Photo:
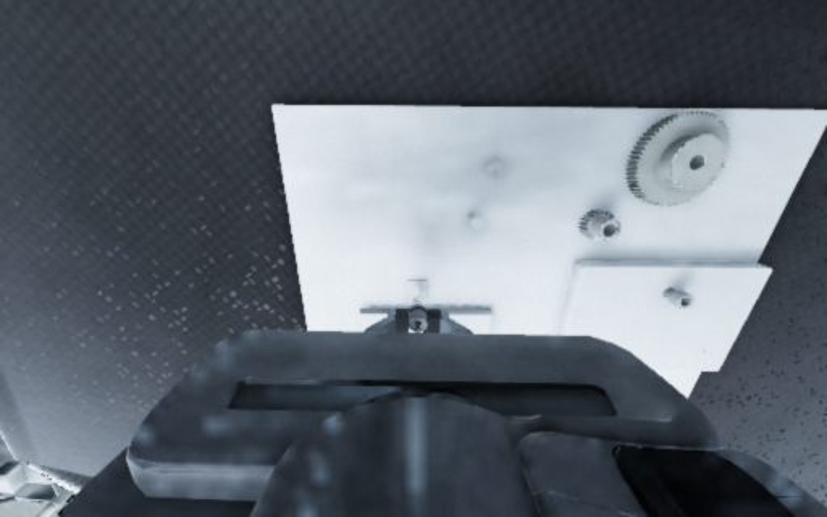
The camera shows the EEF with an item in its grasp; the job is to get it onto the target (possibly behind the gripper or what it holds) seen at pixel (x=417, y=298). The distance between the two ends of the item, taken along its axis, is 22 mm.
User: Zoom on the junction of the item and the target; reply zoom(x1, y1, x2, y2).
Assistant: zoom(320, 270, 490, 440)
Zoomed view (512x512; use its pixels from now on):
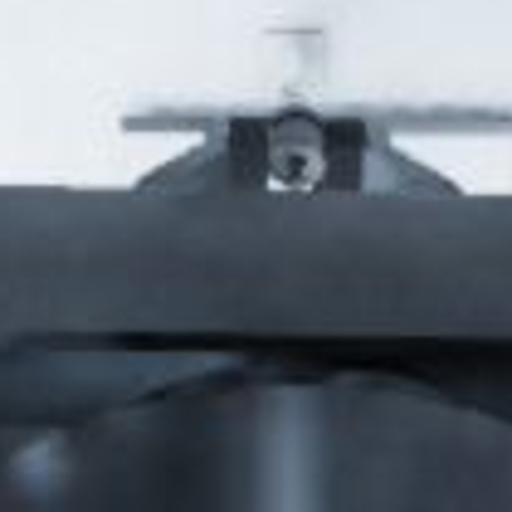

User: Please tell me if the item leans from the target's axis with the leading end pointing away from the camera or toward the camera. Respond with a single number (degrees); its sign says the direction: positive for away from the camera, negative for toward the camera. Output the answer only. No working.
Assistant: -4

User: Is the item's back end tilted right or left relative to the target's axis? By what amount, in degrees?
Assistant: left, 1°
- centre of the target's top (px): [294, 87]
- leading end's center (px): [296, 127]
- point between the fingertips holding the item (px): [296, 141]
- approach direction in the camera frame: [0.00, -0.37, 0.93]
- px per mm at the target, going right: 3.7

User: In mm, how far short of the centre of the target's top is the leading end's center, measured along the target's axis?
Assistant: Unclear from this far: roughly 3 to 27 mm. A closer look would help.
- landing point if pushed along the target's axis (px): [295, 88]
